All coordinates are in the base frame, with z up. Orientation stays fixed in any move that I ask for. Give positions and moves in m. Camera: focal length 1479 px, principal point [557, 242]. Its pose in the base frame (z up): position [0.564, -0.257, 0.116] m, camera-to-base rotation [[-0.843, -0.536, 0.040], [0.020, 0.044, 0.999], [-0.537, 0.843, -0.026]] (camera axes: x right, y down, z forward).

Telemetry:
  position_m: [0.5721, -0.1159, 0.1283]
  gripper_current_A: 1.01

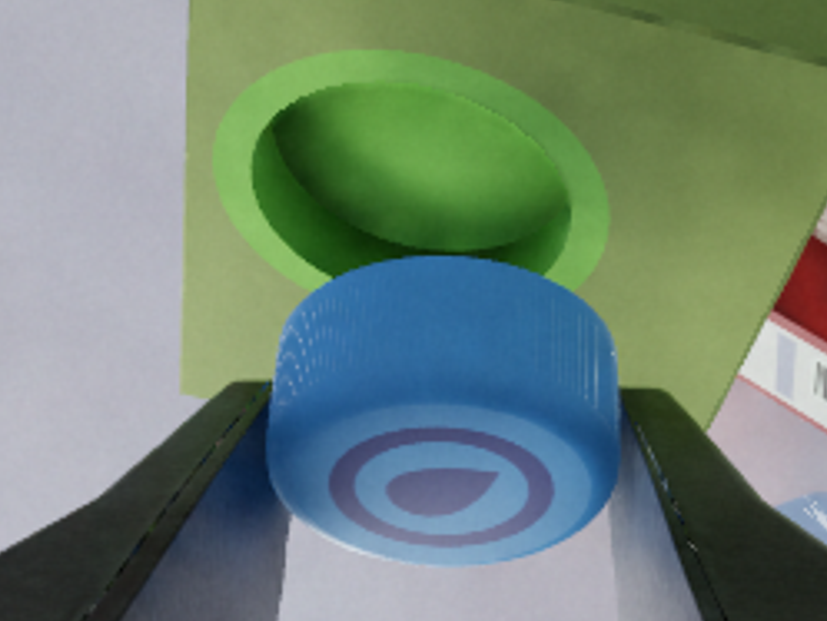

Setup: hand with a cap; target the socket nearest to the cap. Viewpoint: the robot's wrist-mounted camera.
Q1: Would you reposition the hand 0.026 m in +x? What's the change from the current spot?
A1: [0.0260, 0.0000, 0.0000]

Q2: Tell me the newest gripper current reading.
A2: 1.01 A
